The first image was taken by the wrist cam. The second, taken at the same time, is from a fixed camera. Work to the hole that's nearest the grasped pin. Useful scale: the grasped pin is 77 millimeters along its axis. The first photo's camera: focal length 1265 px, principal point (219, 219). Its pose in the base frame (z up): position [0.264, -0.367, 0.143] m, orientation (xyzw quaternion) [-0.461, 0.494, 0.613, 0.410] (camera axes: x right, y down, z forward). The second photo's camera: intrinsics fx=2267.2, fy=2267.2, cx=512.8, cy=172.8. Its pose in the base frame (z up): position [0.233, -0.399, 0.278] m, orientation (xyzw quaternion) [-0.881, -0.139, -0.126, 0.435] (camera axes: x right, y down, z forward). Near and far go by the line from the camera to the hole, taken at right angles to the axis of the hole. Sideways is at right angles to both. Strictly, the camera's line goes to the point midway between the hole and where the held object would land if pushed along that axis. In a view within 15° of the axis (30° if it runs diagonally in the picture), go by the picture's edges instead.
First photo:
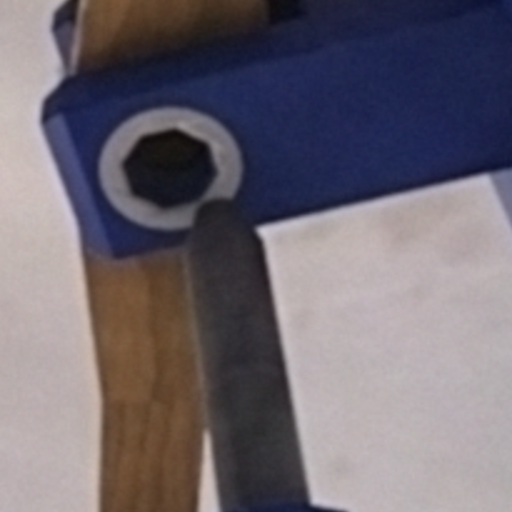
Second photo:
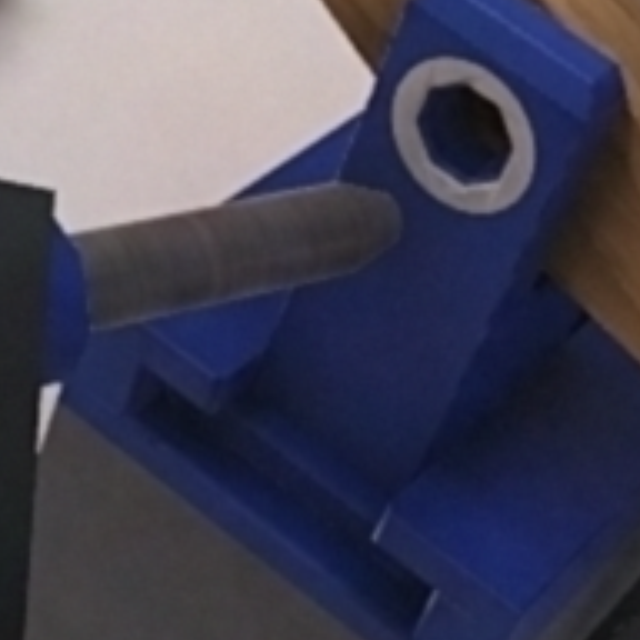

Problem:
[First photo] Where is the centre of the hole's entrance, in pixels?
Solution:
(170, 170)
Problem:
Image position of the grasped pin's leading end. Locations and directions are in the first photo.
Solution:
(217, 209)
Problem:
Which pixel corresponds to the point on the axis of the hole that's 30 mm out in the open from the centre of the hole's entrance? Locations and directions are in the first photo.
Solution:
(183, 350)
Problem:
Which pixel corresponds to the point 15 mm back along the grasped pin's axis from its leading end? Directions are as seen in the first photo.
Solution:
(238, 339)
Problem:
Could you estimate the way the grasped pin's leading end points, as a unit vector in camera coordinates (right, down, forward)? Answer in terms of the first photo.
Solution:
[-0.13, -0.81, 0.58]
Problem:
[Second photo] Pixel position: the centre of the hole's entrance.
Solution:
(462, 135)
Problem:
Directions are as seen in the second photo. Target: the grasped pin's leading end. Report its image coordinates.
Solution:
(388, 218)
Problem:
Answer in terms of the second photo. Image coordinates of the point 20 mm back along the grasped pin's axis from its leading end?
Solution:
(196, 258)
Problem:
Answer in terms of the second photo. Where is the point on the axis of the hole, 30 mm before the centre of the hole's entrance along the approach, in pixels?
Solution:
(263, 278)
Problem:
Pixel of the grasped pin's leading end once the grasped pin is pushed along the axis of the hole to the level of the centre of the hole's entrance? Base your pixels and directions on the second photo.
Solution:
(448, 173)
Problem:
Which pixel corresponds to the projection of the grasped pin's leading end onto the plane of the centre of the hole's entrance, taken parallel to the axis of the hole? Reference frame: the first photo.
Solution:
(211, 158)
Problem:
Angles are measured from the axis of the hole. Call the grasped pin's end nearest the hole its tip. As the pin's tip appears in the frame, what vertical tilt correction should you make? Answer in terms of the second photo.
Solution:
Tip tilted up
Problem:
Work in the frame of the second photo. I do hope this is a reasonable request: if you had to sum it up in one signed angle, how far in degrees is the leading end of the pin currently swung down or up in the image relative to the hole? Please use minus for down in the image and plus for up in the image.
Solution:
-19°
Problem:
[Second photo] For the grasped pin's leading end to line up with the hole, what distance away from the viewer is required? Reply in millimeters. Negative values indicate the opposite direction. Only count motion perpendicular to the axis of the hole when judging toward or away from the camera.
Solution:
-4.1
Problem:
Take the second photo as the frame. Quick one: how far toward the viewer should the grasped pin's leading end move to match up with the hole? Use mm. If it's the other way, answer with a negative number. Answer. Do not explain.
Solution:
4.1
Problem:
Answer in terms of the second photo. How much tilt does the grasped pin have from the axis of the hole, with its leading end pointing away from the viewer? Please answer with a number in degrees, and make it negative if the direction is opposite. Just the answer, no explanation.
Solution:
-8
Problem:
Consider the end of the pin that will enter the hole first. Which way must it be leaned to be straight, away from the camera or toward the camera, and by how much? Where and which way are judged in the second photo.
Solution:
Away from the camera, 8°
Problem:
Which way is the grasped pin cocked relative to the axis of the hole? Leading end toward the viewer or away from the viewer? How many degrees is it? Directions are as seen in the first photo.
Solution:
Toward, 21°
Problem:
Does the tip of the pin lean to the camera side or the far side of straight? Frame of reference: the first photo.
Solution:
It leans to the camera side, by 21°.
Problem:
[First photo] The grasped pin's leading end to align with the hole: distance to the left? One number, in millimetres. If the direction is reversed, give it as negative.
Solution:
4.4
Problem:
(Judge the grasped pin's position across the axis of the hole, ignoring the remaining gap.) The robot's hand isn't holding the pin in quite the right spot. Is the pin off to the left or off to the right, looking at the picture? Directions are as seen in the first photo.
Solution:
It's off to the right.
